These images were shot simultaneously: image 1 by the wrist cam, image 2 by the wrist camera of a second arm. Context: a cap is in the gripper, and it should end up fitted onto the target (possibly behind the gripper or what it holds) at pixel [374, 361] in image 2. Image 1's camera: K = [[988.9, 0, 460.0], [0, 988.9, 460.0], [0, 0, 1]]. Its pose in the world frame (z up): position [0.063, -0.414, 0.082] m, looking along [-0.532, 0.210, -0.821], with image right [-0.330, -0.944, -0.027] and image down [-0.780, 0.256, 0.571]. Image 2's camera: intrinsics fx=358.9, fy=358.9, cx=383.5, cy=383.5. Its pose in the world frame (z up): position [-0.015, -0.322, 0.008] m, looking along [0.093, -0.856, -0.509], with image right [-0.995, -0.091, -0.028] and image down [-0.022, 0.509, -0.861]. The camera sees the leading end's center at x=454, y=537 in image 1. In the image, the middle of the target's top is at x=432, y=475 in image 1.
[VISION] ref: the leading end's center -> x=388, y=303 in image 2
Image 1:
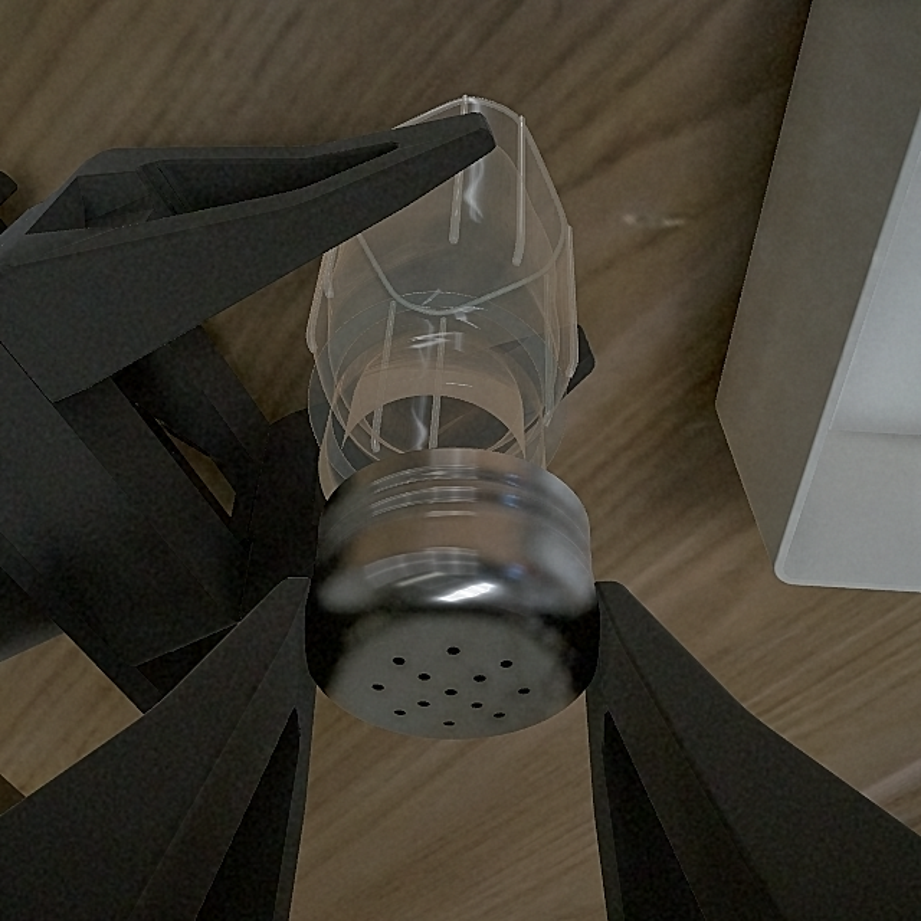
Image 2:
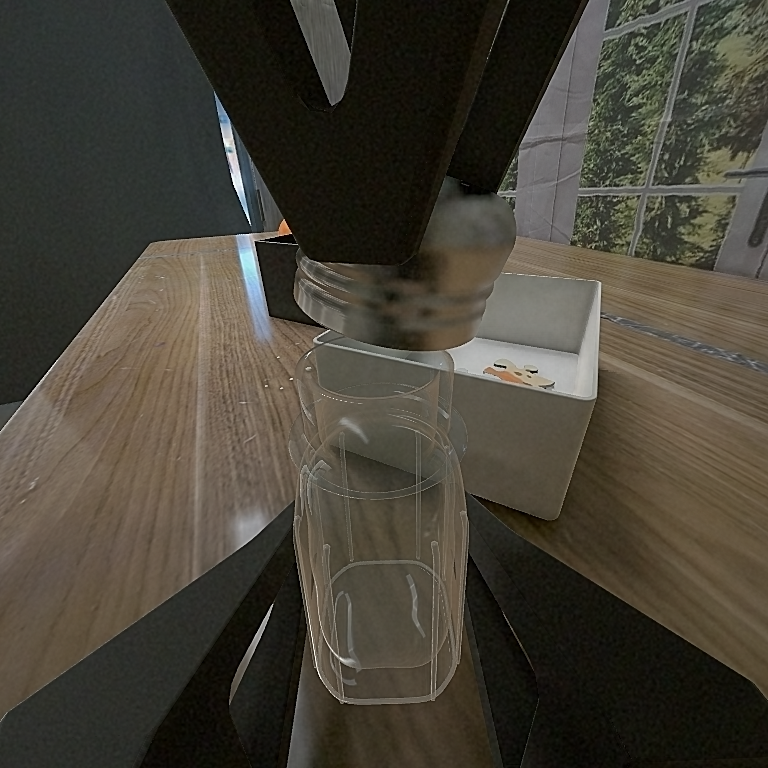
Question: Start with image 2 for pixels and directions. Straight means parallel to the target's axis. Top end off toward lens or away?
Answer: toward

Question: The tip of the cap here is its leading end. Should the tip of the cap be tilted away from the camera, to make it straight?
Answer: No

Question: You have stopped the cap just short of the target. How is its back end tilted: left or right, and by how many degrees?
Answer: Right, 12.3°

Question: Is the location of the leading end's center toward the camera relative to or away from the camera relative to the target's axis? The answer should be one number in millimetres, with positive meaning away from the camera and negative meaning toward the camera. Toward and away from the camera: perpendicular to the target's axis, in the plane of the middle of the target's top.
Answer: 2.2

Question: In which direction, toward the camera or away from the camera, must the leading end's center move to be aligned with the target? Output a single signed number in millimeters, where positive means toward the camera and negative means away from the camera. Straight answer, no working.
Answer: 2.2

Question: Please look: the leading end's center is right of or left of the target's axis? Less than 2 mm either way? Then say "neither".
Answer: Right
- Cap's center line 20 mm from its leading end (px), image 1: x=451, y=682
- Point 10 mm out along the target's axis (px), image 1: x=428, y=523
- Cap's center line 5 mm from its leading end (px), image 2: x=394, y=276
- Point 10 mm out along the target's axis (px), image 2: x=372, y=311
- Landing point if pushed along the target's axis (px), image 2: x=389, y=356
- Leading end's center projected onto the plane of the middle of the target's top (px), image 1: x=456, y=486
